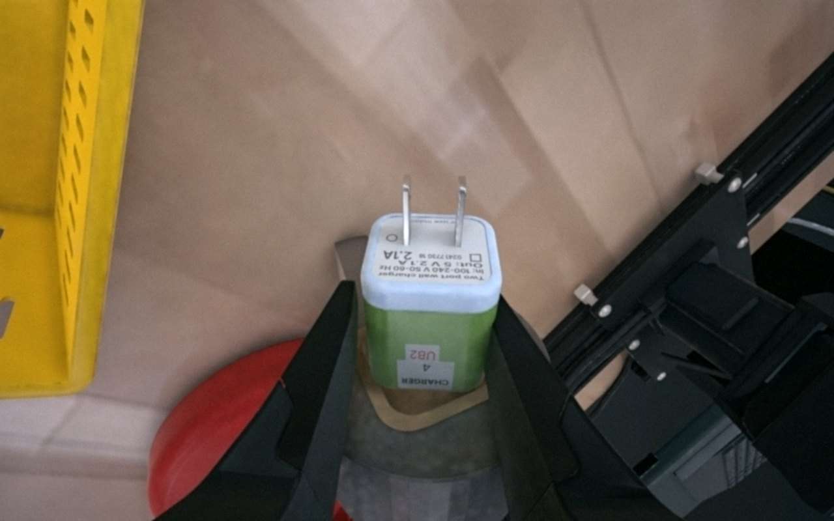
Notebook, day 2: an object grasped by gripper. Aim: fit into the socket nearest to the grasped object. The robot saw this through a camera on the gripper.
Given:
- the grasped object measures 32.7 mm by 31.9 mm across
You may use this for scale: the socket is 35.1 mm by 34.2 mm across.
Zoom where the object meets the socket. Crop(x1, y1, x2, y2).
crop(280, 121, 680, 521)
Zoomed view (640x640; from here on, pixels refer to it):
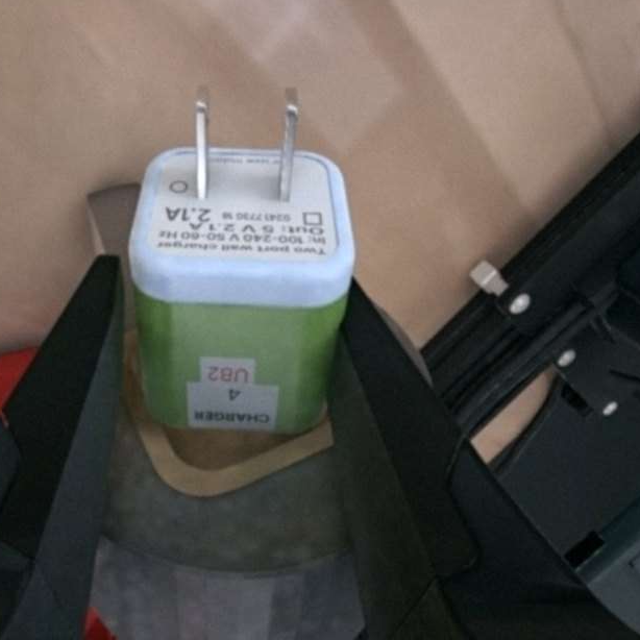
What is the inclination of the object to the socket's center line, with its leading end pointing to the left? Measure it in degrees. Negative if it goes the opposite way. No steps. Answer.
1
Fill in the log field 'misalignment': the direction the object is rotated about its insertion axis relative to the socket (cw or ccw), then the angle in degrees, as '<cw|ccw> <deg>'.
cw 29
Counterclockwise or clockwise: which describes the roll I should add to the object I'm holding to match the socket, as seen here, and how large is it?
Counterclockwise, 29°.
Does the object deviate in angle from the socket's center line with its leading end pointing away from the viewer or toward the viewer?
away
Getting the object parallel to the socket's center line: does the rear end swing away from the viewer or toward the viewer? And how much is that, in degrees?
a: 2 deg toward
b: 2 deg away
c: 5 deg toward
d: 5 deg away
b
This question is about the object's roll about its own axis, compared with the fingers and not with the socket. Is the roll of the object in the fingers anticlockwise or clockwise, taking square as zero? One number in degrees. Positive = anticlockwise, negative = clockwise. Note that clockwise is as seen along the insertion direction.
-1
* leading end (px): (236, 364)
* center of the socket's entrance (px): (235, 376)
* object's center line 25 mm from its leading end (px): (240, 268)
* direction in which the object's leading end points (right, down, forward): [-0.01, 0.78, 0.63]
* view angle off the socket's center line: 40 deg
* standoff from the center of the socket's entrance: 3.6 mm
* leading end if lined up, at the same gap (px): (236, 363)
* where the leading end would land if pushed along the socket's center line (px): (236, 376)
